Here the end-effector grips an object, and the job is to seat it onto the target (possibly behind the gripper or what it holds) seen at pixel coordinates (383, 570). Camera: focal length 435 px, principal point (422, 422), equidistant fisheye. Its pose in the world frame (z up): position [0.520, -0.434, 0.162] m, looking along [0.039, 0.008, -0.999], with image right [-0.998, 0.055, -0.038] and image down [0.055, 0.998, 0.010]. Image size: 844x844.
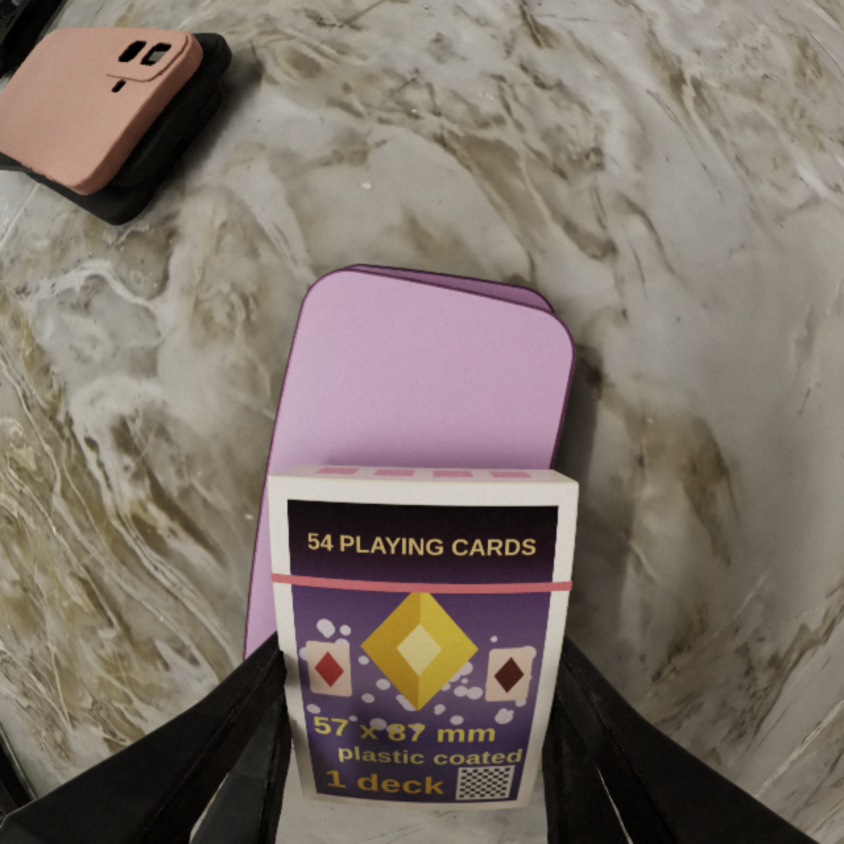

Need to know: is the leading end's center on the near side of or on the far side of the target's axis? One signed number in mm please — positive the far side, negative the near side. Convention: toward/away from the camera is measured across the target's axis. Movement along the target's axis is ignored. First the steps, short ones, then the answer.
Leading end at (421, 643), target at (383, 570)
Gap along the axis ≈ 5.6 mm
Pushed straight on, it lands at (421, 632)
Its miss has a component of 54.4 px to the far side
Scale that way ≈ 3.42 px/mm
Offset = 54.4 / 3.42 = 15.9 mm
=> 15.9
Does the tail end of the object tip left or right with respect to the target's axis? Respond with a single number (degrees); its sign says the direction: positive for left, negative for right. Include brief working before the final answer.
Leading end at (421, 643)
10 mm back along its center line: (419, 663)
If it were straight, that would be at (419, 663)
The difference has a component of 0.5 px right
At about 4.32 px/mm, that's 0.5 / 4.32 = 0.1 mm
Its tail end leans asin(0.1 / 10) = 1° that way, so its leading end points left
=> -1
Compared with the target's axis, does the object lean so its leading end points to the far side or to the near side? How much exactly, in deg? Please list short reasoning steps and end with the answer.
If it were straight, the object would be seen about 30° from end-on
It's seen about 30° from end-on
Its tail end leans 30 - 30 = 0°
=> 0°
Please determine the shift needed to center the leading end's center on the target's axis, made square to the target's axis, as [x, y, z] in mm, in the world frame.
[8.6, -18.5, 0.0]
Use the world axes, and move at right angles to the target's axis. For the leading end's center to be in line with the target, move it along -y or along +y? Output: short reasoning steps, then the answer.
Move right ≈ -12.7 mm, along [-0.97, 0.24, 0.00]
Move to the far side ≈ -15.9 mm, along [0.24, 0.97, 0.00]
y: -12.7 × 0.24 + -15.9 × 0.97 = -18.5 mm
=> -y
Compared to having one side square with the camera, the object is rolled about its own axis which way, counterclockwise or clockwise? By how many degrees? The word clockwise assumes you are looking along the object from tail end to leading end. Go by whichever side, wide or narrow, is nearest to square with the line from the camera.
counterclockwise, 2°
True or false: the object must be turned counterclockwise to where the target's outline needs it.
False
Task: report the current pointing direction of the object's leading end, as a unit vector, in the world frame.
[0.01, -0.01, -1.00]
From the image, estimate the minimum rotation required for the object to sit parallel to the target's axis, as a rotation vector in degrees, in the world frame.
[1, 1, 0]
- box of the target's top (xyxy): [236, 259, 585, 786]
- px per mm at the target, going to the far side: 3.6
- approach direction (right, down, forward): [0.04, -0.01, 1.00]
